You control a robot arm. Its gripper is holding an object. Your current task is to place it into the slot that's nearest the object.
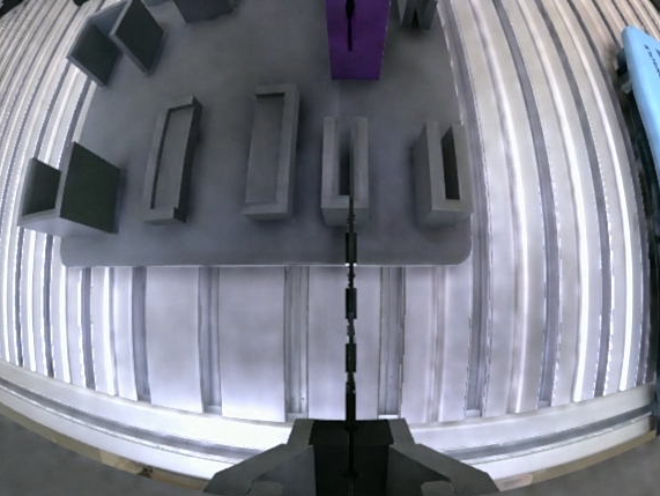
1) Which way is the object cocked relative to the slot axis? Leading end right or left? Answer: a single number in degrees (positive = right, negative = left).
0

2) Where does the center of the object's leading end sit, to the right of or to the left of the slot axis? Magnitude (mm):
Left, 0.1 mm

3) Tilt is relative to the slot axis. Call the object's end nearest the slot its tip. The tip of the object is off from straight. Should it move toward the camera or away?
away

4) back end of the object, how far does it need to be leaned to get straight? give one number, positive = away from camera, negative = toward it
-2°

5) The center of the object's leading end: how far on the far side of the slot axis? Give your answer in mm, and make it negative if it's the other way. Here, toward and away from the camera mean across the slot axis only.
2.7

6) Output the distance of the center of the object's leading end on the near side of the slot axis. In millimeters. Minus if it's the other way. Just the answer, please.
-2.7
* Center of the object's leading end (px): [350, 208]
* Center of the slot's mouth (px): [350, 26]
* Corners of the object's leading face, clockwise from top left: [348, 195], [353, 195], [352, 218], [348, 218]
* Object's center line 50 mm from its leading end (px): [352, 379]
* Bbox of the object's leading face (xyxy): [348, 195, 353, 218]
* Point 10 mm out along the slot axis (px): [350, 43]
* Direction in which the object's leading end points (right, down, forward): [-0.01, -1.00, 0.02]
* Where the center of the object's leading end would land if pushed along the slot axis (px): [349, 31]
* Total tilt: 2 deg
